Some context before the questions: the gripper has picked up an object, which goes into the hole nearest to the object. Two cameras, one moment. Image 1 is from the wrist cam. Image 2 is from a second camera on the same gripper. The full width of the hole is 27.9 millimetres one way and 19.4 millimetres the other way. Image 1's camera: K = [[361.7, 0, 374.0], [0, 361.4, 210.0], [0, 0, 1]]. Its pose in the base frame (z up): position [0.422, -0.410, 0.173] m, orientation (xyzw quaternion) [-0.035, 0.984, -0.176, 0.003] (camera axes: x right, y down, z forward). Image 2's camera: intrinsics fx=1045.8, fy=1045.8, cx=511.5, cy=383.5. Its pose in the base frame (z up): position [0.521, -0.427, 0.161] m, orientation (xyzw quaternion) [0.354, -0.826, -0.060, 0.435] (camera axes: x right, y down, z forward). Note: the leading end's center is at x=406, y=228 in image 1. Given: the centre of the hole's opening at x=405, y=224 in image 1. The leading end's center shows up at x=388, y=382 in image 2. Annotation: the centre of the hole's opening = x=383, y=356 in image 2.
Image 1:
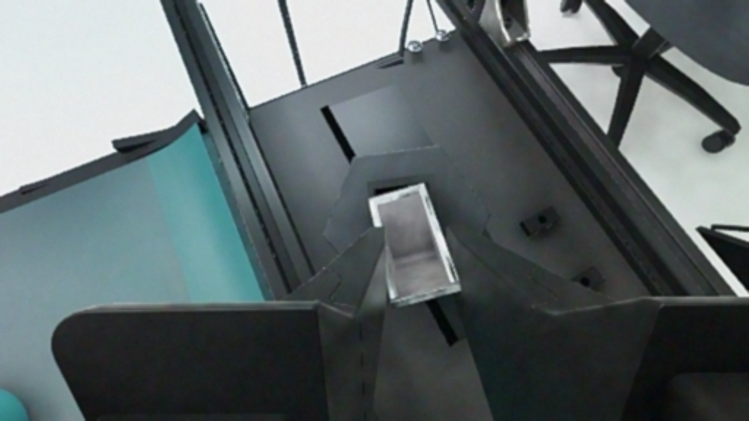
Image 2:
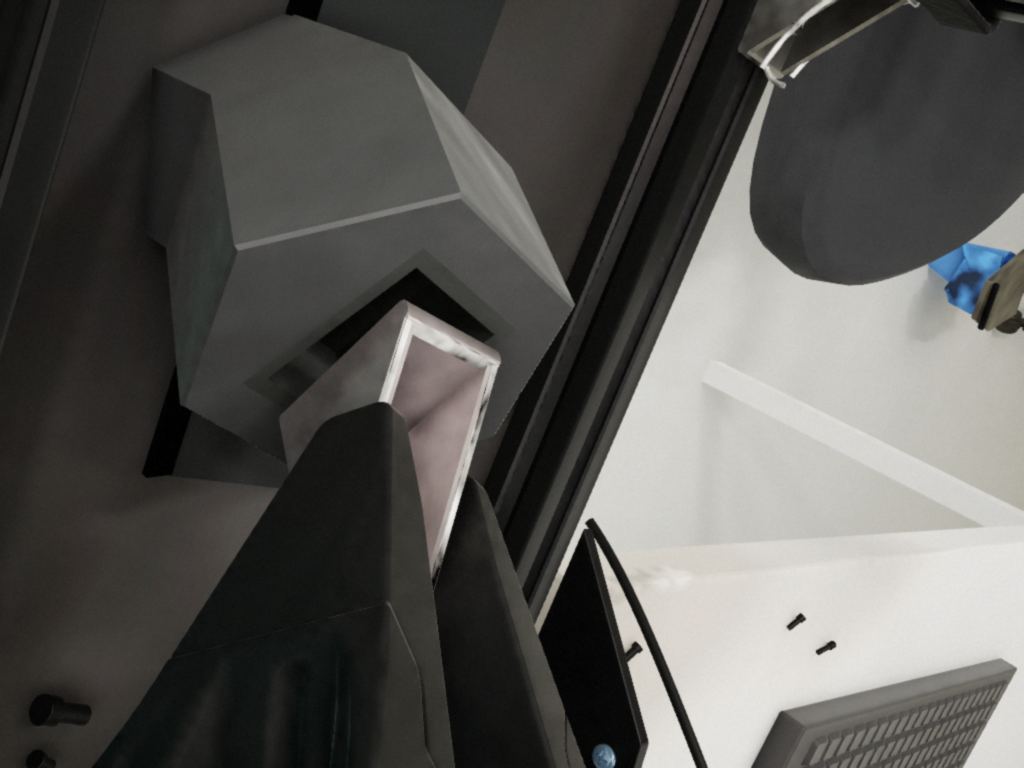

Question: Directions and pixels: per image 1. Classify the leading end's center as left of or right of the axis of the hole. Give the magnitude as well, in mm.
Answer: 0 mm
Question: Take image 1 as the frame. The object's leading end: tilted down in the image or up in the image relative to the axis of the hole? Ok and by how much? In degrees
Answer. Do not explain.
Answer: 0°
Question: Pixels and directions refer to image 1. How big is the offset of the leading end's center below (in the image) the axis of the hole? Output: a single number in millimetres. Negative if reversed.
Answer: 0
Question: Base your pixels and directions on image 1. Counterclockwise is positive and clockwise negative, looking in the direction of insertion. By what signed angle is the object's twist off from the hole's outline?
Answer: +9°
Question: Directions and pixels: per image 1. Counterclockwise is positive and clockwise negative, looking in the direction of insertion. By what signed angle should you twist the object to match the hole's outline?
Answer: -9°
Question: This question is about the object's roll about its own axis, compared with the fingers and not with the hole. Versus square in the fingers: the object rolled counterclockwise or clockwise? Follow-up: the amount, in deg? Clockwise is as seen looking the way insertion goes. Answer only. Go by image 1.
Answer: 15° counterclockwise
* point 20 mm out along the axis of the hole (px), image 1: x=409, y=238
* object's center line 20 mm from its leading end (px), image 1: x=410, y=242
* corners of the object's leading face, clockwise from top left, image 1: x=368, y=197, x=422, y=182, x=443, y=258, x=391, y=272
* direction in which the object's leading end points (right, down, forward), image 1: [0.03, -0.15, 0.99]
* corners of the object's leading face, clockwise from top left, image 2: x=278, y=416, x=404, y=296, x=496, y=347, x=374, y=455
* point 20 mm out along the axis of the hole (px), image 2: x=411, y=460
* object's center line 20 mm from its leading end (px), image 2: x=419, y=490
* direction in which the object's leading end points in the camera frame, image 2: [-0.28, -0.72, 0.64]
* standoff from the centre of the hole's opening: 5 mm
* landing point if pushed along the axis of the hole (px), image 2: x=381, y=357
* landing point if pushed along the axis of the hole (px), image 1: x=405, y=225
